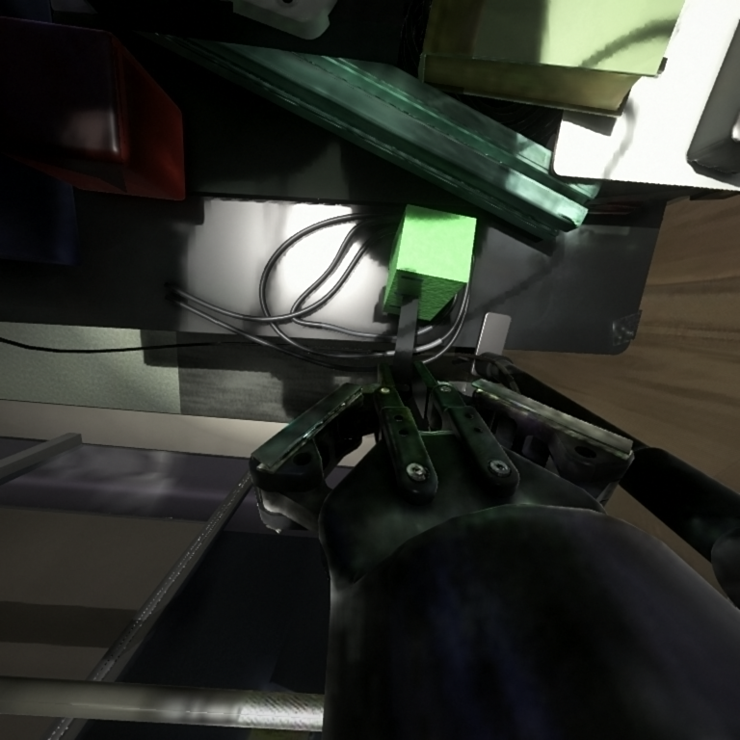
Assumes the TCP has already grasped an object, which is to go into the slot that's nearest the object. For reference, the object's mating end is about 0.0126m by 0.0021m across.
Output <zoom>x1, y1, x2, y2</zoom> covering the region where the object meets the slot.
<zoom>360, 270, 460, 370</zoom>
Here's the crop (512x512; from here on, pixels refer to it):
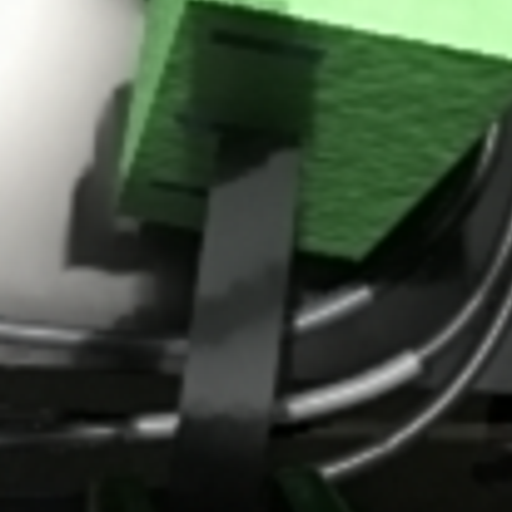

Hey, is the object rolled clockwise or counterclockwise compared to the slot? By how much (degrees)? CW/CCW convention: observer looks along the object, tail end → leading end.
Counterclockwise, 9°

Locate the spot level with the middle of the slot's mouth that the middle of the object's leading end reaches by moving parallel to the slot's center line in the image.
(263, 127)

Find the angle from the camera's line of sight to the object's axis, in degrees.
58°

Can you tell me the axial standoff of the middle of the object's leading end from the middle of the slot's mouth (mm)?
0.4 mm

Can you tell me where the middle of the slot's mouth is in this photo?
(225, 128)

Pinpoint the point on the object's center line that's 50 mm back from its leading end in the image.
(220, 444)

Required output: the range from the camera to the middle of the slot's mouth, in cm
20.9 cm

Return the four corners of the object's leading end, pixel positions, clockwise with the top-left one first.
(224, 123), (301, 131), (300, 136), (224, 128)

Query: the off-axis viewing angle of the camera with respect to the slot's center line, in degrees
66°

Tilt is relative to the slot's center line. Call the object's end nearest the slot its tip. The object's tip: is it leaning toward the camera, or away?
away

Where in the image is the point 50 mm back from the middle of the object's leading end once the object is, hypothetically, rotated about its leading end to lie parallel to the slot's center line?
(210, 456)

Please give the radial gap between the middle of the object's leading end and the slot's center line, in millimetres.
5.8 mm
